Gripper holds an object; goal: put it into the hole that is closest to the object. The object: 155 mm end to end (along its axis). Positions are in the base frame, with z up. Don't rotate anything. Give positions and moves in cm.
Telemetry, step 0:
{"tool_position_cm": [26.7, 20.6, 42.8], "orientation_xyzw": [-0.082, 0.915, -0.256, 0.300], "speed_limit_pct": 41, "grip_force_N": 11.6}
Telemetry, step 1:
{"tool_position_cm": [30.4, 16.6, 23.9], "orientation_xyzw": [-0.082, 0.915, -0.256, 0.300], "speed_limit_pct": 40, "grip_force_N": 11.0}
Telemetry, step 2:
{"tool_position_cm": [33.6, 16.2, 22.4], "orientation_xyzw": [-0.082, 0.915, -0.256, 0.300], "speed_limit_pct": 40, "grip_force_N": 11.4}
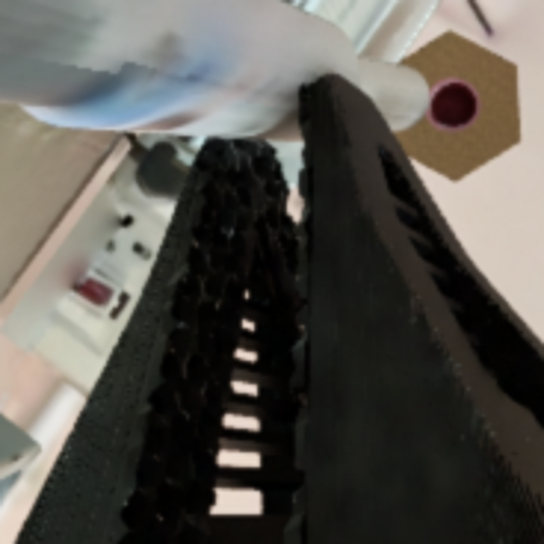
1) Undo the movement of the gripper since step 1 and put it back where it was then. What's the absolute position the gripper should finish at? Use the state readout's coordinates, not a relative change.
[30.4, 16.6, 23.9]
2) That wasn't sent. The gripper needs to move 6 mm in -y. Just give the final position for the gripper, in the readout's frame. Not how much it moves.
[33.6, 15.6, 22.4]
